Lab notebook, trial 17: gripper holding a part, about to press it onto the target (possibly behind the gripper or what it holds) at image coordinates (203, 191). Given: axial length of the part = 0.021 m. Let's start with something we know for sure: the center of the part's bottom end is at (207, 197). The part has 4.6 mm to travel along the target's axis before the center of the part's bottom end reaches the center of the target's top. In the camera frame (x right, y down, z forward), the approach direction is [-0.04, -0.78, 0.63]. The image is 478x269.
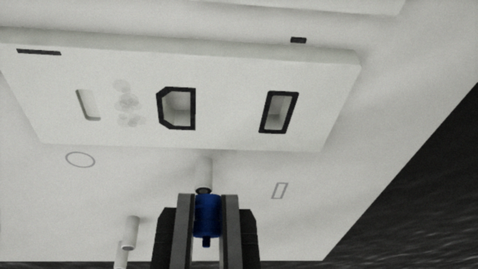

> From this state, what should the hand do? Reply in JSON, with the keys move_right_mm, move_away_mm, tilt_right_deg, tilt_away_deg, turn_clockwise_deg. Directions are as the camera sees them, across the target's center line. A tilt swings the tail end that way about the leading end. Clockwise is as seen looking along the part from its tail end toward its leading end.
{"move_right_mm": -2.0, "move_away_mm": 3.4, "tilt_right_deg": 1, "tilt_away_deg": -14, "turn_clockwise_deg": 0}
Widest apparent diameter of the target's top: 18 px
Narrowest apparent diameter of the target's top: 9 px
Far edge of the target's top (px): (203, 195)
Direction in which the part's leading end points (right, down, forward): [-0.01, -0.91, 0.42]
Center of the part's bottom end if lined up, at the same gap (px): (203, 200)
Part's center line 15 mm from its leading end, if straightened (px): (207, 230)
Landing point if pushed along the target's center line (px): (208, 187)
